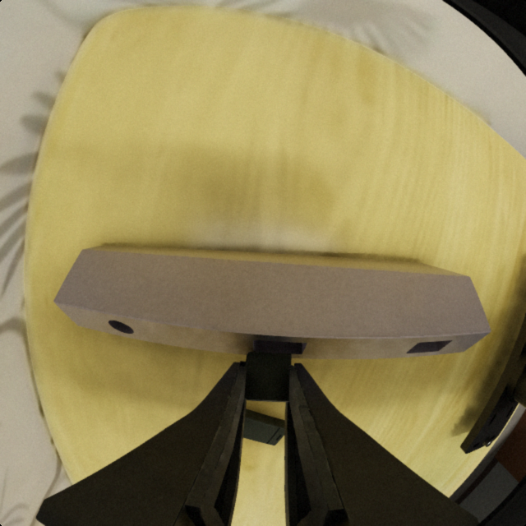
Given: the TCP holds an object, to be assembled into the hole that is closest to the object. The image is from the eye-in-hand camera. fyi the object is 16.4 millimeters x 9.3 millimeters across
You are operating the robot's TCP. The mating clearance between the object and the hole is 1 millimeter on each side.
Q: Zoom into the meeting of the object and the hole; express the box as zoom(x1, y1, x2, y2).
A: zoom(230, 340, 340, 450)
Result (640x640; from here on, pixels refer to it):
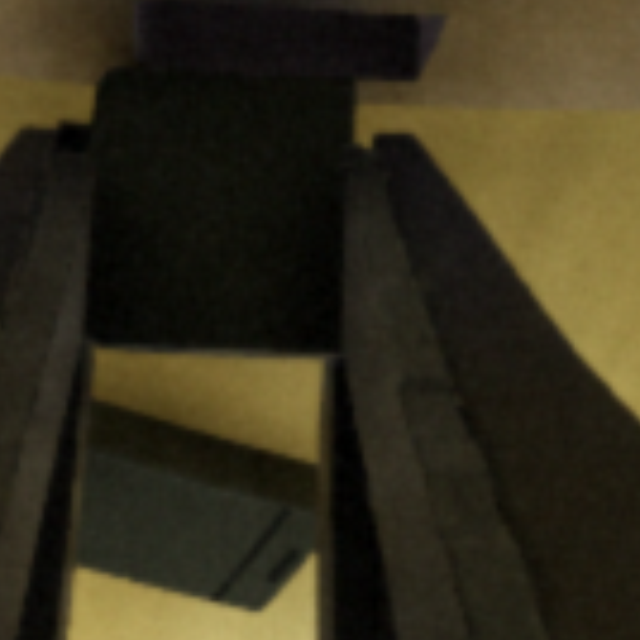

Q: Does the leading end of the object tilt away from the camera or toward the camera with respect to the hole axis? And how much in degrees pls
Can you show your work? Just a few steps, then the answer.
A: Leading end at x=225, y=86
10 mm back along its center line: x=217, y=236
If it were straight, that would be at x=214, y=233
The difference has a component of 4.0 px away from the camera
At about 3.79 px/mm, that's 4.0 / 3.79 = 1.1 mm
Its tail end leans asin(1.1 / 10) = 6° that way, so its leading end points toward the camera
So: toward, 6°

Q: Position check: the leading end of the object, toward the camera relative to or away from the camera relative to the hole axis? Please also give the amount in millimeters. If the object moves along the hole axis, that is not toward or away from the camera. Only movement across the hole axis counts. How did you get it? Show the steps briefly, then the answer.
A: Leading end at x=225, y=86, hole at x=284, y=43
Gap along the axis ≈ 0.8 mm
Pushed straight in, it lands at x=225, y=76
Its miss has a component of 35.6 px away from the camera
Scale that way ≈ 5.56 px/mm
Offset = 35.6 / 5.56 = 6.4 mm
So: away, 6.4 mm

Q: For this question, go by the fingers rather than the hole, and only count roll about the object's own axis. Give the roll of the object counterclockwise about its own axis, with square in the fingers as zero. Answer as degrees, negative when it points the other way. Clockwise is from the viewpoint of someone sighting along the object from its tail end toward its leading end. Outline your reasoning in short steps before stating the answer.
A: Across its leading end, its midline runs from x=101, y=79 to x=348, y=91
Square in the fingers, that would run from x=101, y=79 to x=348, y=91
So it's rolled about 0°
So: 0

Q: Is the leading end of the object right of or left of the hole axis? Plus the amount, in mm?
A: left, 3.6 mm

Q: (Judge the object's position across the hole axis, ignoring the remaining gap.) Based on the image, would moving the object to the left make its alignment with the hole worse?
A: Yes

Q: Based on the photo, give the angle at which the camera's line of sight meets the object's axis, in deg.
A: 76°

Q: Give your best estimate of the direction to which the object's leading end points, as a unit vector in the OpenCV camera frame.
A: [0.06, -0.82, 0.57]
